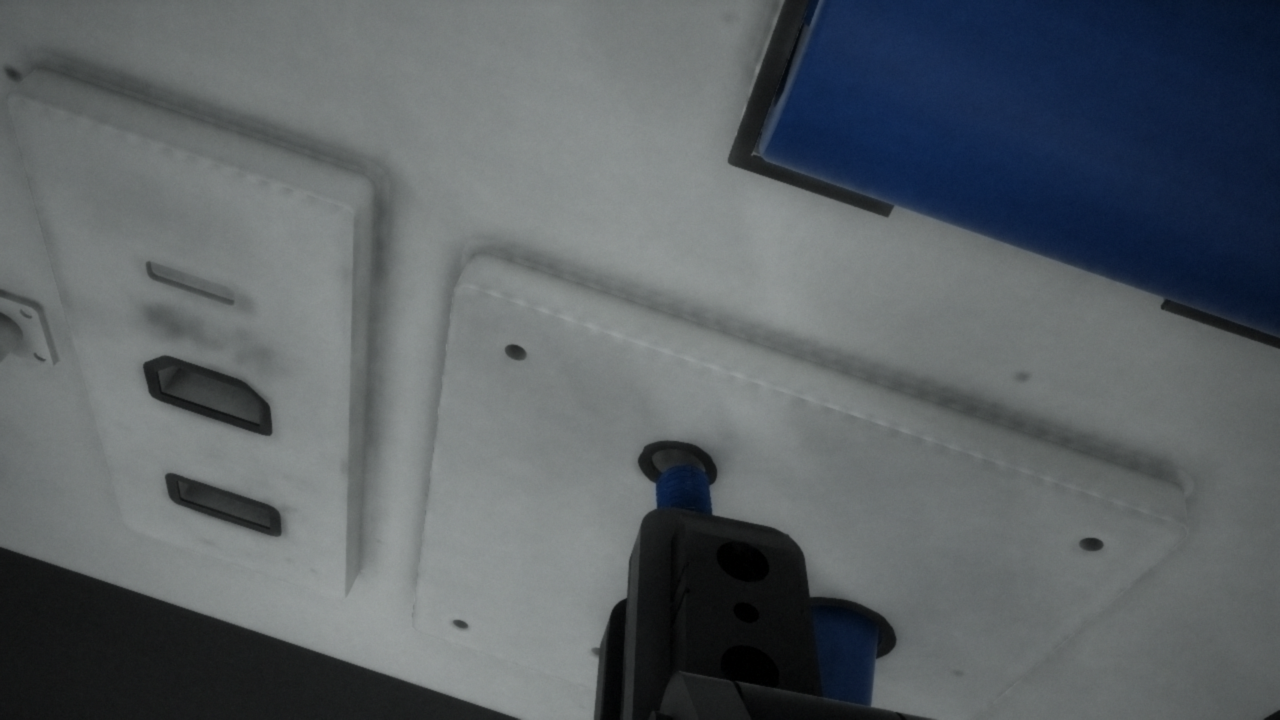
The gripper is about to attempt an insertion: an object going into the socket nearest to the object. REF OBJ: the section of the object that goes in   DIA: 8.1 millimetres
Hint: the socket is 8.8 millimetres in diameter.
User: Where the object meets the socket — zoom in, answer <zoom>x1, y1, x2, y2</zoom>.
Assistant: <zoom>620, 410, 750, 540</zoom>
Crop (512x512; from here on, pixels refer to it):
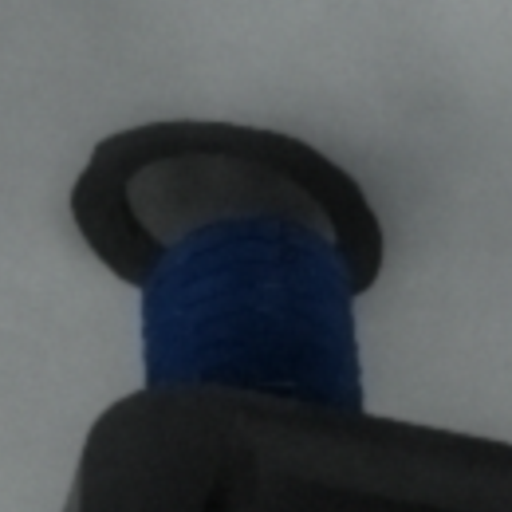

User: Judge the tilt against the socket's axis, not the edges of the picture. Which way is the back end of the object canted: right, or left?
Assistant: It's canted right.

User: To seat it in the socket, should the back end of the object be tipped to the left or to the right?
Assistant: left

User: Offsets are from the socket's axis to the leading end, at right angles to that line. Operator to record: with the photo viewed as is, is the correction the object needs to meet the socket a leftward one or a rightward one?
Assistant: Leftward

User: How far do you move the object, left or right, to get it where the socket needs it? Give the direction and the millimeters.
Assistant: 1.3 mm left

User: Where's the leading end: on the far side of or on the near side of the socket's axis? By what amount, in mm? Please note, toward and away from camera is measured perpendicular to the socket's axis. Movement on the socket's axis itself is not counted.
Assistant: near side, 2.7 mm

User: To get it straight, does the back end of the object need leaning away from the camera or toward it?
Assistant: Away from the camera

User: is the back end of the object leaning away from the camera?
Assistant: no
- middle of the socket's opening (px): (227, 224)
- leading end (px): (244, 287)
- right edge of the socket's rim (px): (335, 253)
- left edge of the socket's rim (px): (121, 195)
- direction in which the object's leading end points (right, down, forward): [-0.03, -0.59, 0.81]
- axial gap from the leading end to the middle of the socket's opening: 4.8 mm
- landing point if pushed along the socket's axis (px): (269, 192)
